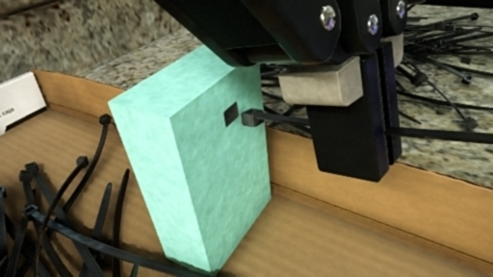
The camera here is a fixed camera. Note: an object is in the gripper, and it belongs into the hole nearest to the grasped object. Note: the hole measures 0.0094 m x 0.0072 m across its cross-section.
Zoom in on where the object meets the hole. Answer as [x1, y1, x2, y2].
[190, 60, 330, 200]
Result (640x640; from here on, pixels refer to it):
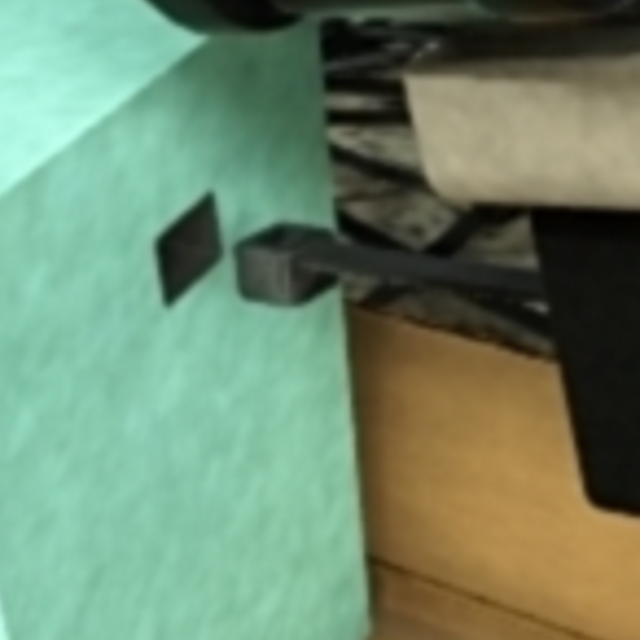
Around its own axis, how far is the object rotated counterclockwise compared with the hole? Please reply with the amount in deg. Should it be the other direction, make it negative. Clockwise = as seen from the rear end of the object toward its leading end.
-9
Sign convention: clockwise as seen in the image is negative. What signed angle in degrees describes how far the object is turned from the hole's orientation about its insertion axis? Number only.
-9
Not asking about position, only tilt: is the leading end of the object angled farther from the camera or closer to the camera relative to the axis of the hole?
Farther
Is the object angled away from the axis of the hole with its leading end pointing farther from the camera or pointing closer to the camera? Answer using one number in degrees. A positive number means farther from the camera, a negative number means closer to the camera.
14
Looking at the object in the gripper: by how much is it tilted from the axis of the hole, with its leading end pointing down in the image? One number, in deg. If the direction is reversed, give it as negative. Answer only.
4
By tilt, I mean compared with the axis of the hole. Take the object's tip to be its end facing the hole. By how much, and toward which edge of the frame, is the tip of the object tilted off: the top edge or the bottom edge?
4° toward the bottom edge
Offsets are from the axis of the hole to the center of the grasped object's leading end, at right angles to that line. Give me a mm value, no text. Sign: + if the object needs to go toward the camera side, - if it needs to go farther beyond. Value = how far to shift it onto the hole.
-2.1
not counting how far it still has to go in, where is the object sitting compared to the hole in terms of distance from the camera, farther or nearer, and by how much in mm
nearer, 2.1 mm
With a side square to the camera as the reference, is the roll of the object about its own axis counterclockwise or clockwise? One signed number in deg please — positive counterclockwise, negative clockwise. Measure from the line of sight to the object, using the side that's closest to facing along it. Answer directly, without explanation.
24
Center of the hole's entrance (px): (189, 249)
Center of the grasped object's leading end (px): (255, 258)
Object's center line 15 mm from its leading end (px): (389, 276)
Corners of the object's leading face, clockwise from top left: (222, 244), (278, 218), (287, 271), (232, 299)
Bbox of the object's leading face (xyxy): [222, 218, 287, 299]
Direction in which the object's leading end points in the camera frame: [-0.73, -0.14, 0.67]
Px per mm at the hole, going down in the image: 10.9
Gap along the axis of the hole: 8.2 mm
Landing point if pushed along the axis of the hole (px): (179, 241)
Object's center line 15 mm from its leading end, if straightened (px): (407, 293)
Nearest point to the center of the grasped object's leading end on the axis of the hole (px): (265, 266)
